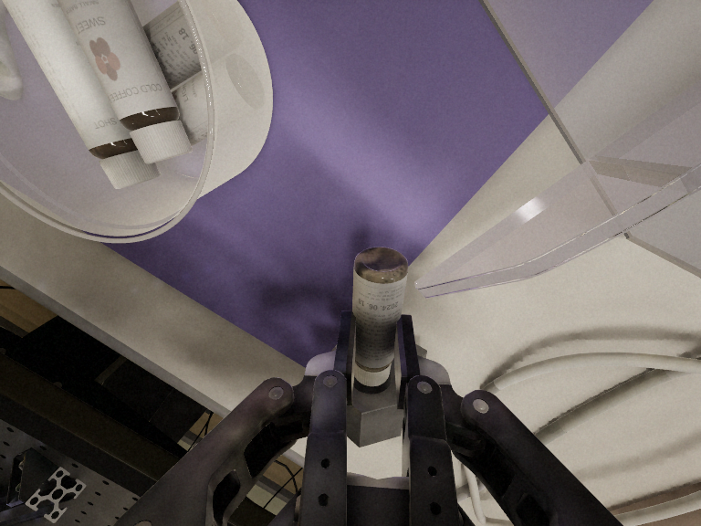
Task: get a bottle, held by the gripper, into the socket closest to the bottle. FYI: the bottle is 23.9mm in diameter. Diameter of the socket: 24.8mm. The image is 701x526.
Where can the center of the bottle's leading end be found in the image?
(371, 370)

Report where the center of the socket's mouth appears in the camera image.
(370, 376)

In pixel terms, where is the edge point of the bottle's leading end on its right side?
(389, 373)

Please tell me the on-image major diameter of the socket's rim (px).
43

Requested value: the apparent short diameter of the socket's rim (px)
33

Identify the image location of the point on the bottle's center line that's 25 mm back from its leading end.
(373, 341)

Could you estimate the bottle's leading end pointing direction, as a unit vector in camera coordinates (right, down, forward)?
[-0.02, 0.82, 0.58]

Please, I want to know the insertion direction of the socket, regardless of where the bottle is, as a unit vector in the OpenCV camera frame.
[-0.03, 0.88, 0.47]

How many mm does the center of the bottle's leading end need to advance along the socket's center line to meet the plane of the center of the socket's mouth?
3.8 mm

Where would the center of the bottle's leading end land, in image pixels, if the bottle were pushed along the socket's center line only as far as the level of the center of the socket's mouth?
(370, 375)

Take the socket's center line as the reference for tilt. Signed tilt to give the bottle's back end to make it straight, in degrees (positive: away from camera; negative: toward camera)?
+7°
